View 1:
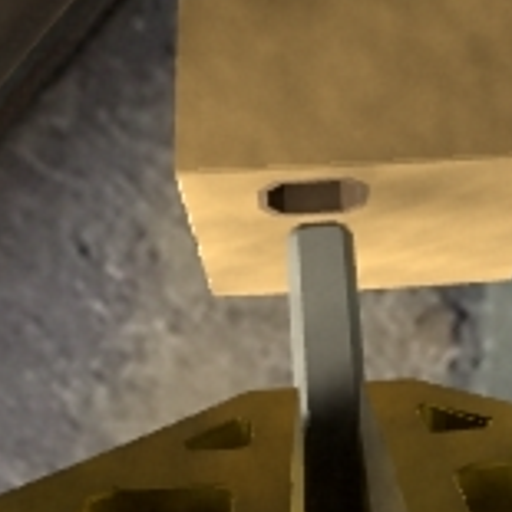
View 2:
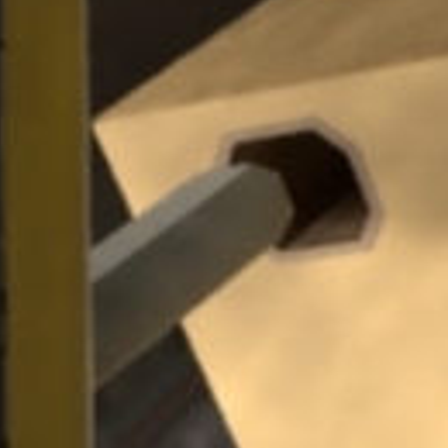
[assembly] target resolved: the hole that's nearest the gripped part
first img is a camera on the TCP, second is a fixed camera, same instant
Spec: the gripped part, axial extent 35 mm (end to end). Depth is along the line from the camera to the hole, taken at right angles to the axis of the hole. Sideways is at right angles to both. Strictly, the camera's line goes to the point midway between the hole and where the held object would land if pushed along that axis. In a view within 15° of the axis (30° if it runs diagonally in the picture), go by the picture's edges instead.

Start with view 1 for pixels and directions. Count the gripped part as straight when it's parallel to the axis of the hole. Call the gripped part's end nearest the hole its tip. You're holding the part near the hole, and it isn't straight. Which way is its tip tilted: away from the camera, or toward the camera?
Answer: away

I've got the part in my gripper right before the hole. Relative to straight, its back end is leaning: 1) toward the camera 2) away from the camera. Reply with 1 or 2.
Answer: 1

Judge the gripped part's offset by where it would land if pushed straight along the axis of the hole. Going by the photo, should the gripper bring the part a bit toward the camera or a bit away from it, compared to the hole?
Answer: A bit away from the camera, 2 mm.
